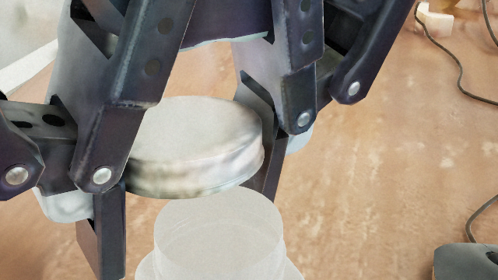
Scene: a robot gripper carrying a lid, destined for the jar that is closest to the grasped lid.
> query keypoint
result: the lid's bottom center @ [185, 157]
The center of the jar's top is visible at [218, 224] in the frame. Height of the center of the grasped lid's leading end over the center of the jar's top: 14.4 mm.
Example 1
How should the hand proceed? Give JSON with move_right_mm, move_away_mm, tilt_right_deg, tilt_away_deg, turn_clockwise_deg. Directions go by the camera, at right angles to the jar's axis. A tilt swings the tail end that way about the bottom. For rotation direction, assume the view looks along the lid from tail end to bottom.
{"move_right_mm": 8.3, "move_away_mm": -12.9, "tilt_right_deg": 0, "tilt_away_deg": -7, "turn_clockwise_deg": 0}

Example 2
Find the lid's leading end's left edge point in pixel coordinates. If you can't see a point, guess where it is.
[104, 163]

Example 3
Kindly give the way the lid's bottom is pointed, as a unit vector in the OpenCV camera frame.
[0.02, 0.90, 0.44]

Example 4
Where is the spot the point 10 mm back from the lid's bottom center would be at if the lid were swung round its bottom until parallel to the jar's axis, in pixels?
[183, 128]

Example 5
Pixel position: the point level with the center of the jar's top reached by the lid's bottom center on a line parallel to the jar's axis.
[188, 197]
